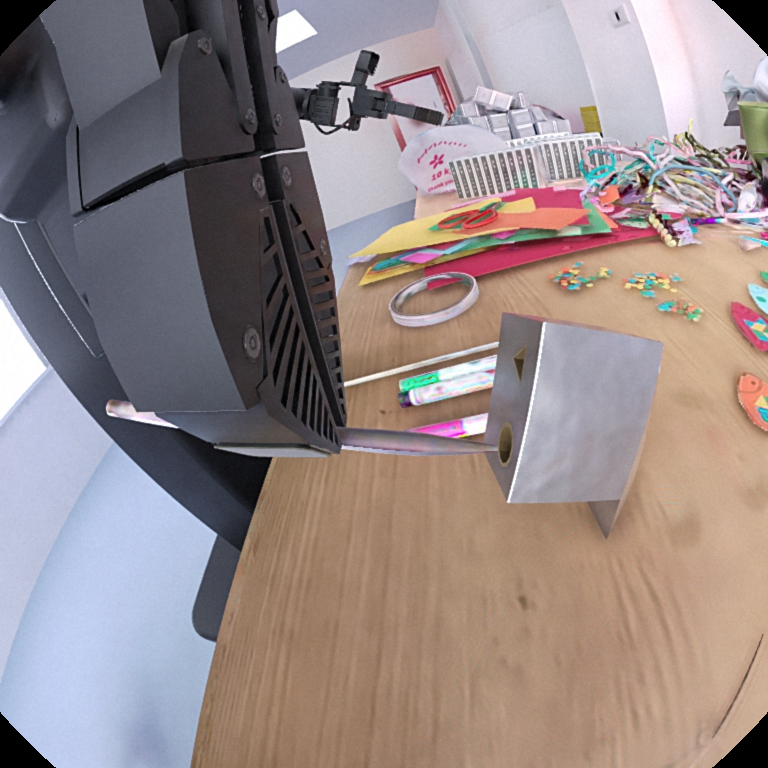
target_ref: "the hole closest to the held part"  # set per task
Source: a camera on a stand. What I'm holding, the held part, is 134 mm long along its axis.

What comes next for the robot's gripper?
Move the held part 4 mm away from the viewer. Then slide it straight in.
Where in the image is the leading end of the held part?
[496, 448]
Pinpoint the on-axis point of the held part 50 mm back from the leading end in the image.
[326, 436]
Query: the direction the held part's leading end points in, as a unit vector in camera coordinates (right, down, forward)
[1.00, 0.08, -0.03]
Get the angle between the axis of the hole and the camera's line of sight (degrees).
71 deg
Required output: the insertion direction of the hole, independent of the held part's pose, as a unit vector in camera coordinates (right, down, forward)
[1.00, 0.08, -0.02]
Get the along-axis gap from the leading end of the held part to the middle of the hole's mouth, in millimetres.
4 mm
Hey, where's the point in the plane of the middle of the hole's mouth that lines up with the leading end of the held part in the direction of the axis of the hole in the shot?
[509, 449]
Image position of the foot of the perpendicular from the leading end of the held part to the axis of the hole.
[492, 443]
